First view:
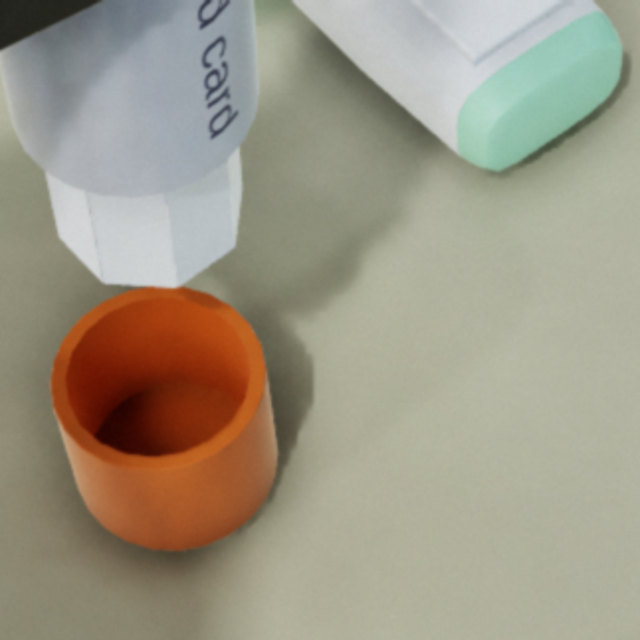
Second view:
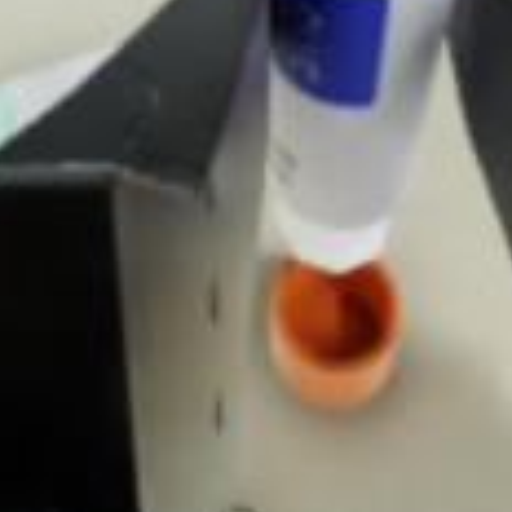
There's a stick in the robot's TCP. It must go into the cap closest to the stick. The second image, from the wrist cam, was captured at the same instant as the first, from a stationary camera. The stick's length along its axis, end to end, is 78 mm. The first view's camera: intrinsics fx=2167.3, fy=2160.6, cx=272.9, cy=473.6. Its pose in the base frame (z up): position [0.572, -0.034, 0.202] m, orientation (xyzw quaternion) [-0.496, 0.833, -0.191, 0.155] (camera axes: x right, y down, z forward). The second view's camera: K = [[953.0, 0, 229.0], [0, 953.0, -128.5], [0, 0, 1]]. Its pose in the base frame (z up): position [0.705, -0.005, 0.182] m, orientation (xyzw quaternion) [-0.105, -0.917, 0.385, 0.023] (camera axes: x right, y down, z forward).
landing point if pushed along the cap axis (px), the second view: (327, 286)
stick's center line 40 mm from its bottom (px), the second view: (350, 56)
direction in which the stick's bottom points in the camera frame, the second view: [0.02, 0.73, 0.68]
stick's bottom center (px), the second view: (333, 217)
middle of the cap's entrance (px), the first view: (157, 375)
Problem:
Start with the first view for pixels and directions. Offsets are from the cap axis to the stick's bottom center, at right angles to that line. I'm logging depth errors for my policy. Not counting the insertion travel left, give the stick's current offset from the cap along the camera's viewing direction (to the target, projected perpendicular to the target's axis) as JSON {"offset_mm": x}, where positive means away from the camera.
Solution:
{"offset_mm": 1.3}
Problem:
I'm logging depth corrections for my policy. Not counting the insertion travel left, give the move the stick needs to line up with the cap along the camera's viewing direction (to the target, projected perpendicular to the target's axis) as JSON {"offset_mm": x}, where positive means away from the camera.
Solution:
{"offset_mm": -1.3}
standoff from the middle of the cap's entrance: 25.4 mm
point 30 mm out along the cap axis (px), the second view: (343, 221)
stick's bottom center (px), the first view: (151, 211)
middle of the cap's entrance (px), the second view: (335, 303)
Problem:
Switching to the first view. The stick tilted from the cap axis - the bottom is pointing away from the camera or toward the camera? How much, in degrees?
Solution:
away, 1°
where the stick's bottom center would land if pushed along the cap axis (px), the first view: (181, 359)
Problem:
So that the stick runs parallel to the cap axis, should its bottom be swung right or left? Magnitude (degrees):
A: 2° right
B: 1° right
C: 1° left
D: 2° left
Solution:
A
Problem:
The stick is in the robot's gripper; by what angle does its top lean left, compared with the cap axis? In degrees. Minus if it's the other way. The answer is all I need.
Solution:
-2
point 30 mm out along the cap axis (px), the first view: (117, 198)
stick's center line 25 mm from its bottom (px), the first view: (124, 29)
